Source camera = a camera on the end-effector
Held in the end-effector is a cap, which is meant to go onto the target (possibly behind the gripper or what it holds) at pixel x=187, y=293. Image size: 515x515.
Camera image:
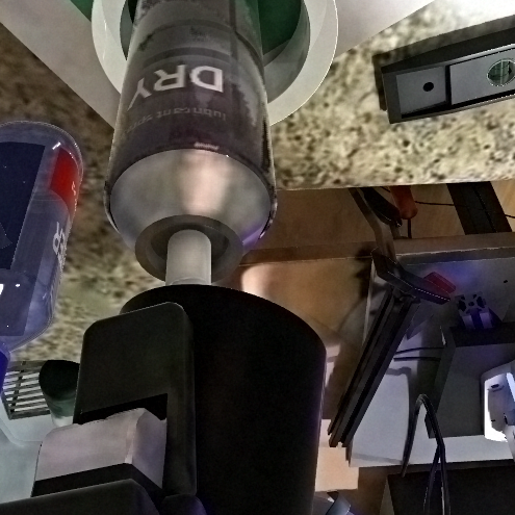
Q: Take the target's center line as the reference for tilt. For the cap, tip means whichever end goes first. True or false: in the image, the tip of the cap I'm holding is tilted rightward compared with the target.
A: True

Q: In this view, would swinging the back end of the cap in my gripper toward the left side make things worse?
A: Yes

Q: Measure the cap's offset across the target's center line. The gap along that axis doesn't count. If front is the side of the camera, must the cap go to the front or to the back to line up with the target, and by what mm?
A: To the back, 1.8 mm.

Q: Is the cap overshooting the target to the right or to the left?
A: right

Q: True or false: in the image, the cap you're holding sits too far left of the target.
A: False

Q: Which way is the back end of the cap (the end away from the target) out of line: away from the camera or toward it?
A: Away from the camera

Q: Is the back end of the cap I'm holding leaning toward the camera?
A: No.

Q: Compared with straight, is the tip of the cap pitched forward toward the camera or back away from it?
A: The tip is pitched forward toward the camera.
